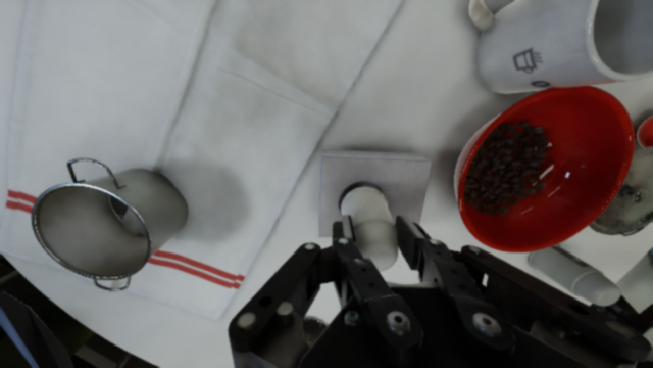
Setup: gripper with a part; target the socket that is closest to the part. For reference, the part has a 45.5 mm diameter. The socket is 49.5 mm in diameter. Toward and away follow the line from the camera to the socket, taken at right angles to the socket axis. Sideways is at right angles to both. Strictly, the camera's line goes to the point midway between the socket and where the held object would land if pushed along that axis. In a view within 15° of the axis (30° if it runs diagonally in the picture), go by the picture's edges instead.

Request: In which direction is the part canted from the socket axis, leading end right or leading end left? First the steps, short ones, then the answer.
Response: Leading end at (364, 207)
50 mm back along its center line: (373, 238)
If it were straight, that would be at (377, 235)
The difference has a component of 4.7 px left
At about 1.32 px/mm, that's 4.7 / 1.32 = 3.6 mm
Its rear end leans asin(3.6 / 50) = 4° that way, so its leading end points right
Final answer: Right

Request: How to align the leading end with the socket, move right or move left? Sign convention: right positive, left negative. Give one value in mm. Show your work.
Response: Leading end at (364, 207), socket at (362, 204)
Gap along the axis ≈ 9.4 mm
Pushed straight in, it lands at (362, 204)
Its miss has a component of 0.2 px left
Scale that way ≈ 0.99 px/mm
Offset = 0.2 / 0.99 = 0.2 mm
Final answer: +0.2
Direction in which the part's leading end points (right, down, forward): [0.02, -0.37, 0.93]
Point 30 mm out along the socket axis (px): (369, 218)
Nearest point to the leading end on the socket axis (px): (364, 208)
